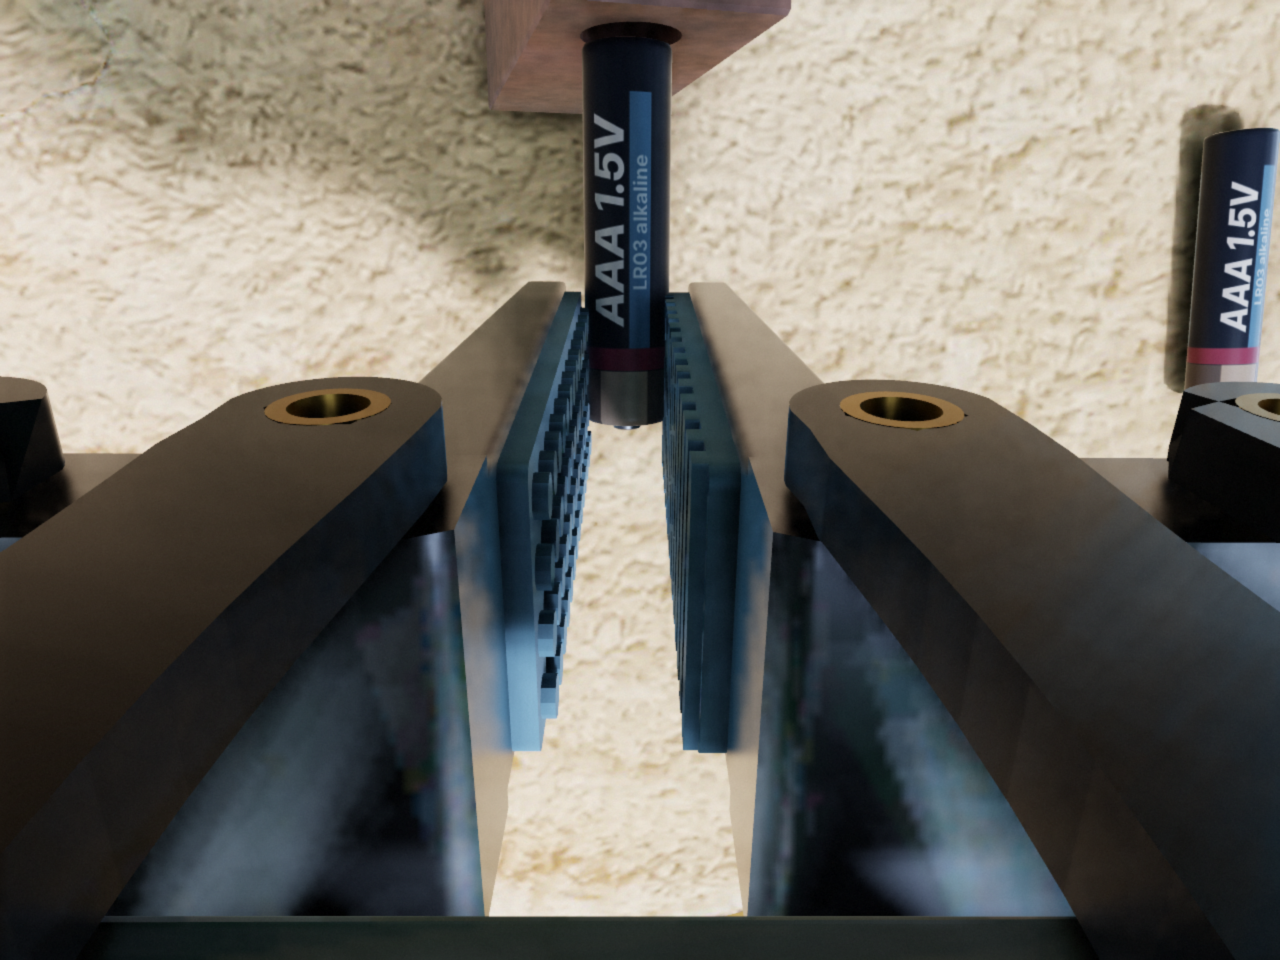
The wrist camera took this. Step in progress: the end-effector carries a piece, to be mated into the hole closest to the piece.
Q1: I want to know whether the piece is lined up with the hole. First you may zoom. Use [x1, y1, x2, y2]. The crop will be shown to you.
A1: [390, 0, 780, 390]
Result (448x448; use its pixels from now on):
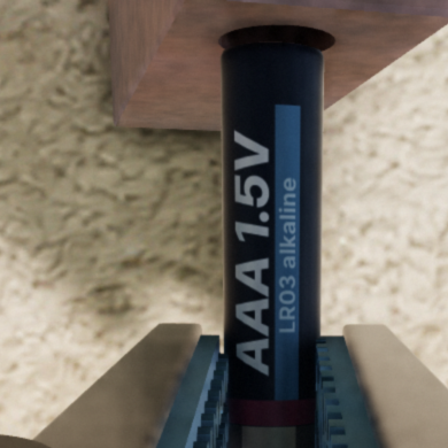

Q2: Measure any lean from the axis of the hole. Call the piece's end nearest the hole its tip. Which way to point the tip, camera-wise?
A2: Away from the camera.

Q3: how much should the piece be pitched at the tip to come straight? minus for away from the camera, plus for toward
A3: -3°

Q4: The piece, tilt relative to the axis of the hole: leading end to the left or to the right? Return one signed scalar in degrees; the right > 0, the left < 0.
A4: 1

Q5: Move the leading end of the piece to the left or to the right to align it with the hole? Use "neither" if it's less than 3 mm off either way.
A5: neither

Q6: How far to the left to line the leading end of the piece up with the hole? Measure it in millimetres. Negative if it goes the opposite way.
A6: 0

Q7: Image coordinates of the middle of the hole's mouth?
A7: (276, 42)

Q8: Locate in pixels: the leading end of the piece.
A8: (272, 49)

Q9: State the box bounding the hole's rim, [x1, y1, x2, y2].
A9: [218, 24, 335, 57]

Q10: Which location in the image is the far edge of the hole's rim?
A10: (276, 57)

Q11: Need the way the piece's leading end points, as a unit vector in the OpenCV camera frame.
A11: [0.00, -0.97, -0.26]

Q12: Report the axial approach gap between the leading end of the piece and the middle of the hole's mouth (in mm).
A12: 1 mm

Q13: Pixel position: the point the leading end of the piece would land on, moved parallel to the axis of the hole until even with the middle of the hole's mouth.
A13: (272, 41)

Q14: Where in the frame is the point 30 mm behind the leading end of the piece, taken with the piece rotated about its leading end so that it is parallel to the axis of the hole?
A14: (275, 358)
